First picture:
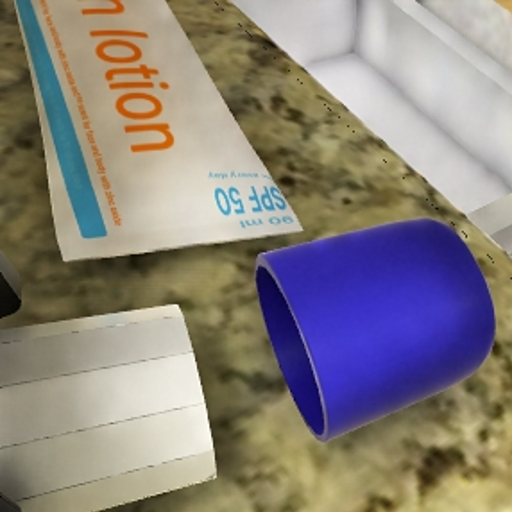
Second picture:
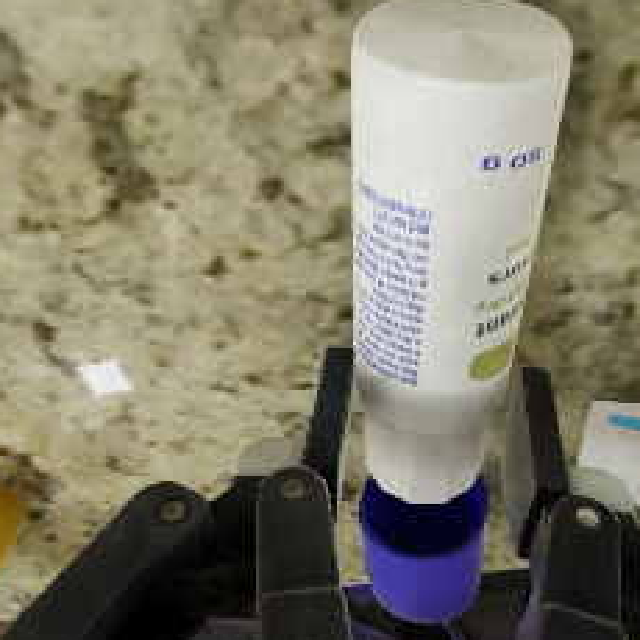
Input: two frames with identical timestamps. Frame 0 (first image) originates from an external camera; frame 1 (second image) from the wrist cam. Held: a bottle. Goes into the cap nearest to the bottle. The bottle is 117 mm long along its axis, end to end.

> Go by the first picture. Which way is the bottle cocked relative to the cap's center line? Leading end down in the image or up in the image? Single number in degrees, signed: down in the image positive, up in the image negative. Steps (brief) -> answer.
Leading end at (196, 392)
20 mm back along its center line: (68, 420)
If it were straight, that would be at (73, 434)
The difference has a component of 14.6 px up in the image
At about 5.98 px/mm, that's 14.6 / 5.98 = 2.4 mm
Its tail end leans asin(2.4 / 20) = 7° that way, so its leading end points down in the image
Answer: +7
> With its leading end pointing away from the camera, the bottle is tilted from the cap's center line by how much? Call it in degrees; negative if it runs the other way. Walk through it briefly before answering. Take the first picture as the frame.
If it were straight, the bottle would be seen about 89° from end-on
It's seen about 87° from end-on
Its tail end leans 89 - 87 = 2° toward the camera, so its leading end points away from the camera
Answer: +2
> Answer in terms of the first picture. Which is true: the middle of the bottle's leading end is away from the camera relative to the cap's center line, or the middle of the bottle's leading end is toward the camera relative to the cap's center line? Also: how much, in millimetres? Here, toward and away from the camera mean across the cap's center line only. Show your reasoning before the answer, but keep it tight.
The first picture: leading end at (196, 392), cap at (289, 351)
The second picture: leading end at (423, 450), cap at (424, 501)
Let g be the gap along the axis, d the offset away from the first picture's camera, and s the offset downward in the first picture
s ≈ 1.7 mm
In the first picture it looks 17.8 mm out along the axis: 0.99 g + 0.16 d = 17.8
In the second picture it looks 0.4 mm across the axis (right is positive): 0.58 d - 0.81 s = 0.4
Solving: g = 17.5 mm, d = 3.1 mm
Answer: 3.1 mm away
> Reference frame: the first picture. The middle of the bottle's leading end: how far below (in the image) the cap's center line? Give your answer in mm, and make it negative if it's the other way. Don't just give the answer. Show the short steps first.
Leading end at (196, 392), cap at (289, 351)
Gap along the axis ≈ 17.6 mm
Pushed straight in, it lands at (289, 360)
Its miss has a component of 8.6 px down in the image
Scale that way ≈ 5.21 px/mm
Offset = 8.6 / 5.21 = 1.7 mm
Answer: +1.7
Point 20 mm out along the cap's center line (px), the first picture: (179, 388)
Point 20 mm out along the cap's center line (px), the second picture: (422, 454)
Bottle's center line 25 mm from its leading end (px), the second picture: (429, 392)
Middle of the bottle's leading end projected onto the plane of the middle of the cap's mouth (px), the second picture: (425, 491)
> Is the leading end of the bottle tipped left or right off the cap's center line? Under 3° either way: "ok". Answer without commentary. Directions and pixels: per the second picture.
Left
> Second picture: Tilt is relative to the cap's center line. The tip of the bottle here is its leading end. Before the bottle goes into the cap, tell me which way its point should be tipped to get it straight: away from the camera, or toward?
Toward
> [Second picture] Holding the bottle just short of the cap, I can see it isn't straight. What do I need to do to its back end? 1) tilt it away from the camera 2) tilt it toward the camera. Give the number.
1
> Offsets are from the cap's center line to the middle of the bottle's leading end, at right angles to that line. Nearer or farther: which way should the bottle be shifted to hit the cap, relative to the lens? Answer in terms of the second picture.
Nearer
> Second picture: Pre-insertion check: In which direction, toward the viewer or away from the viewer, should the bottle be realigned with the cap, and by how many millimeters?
Toward the viewer, 3.4 mm
